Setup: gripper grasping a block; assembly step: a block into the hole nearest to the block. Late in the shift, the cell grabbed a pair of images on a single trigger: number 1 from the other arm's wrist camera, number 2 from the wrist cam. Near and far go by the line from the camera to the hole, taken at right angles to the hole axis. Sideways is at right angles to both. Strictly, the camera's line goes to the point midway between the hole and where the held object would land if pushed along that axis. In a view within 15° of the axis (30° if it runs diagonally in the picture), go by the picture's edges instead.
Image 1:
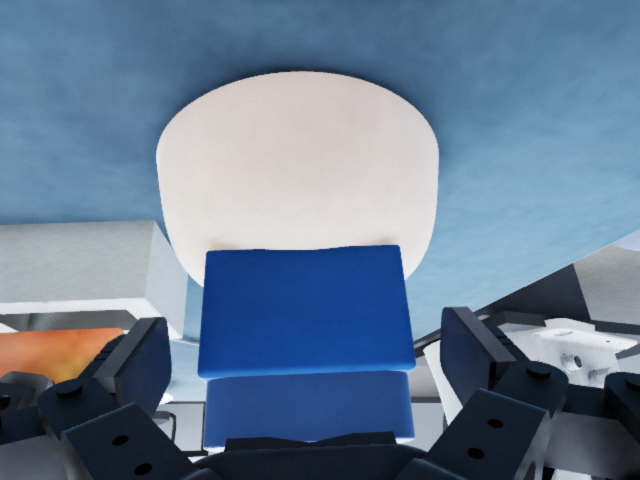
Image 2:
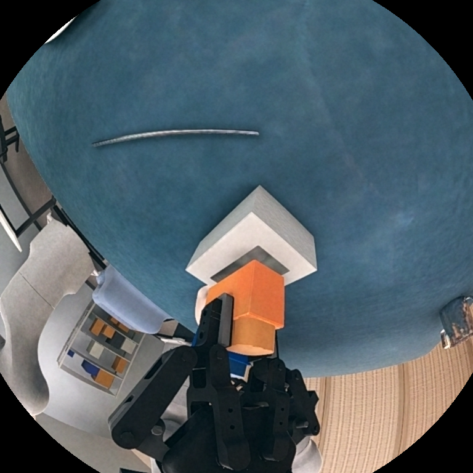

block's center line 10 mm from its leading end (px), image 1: [64, 361]
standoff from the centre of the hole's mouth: 10 mm
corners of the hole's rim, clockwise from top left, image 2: [209, 278], [258, 244], [290, 270], [237, 296]
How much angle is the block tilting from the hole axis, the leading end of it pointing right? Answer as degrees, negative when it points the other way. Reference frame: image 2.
-5
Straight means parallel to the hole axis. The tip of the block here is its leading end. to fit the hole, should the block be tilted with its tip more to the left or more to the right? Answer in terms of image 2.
right
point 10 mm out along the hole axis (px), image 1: [68, 342]
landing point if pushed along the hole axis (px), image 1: [73, 323]
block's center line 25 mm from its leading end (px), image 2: [239, 311]
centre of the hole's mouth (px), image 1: [72, 322]
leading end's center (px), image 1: [69, 341]
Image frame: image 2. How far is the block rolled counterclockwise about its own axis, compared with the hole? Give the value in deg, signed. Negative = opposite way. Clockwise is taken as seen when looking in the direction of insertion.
1
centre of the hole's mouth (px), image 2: [246, 275]
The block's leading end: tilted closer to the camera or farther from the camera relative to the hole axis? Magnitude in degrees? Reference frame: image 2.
3° closer
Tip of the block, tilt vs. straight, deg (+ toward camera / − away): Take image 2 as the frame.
3°
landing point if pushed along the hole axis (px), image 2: [245, 275]
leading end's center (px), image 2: [243, 284]
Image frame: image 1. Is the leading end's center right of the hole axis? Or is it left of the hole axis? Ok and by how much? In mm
0 mm
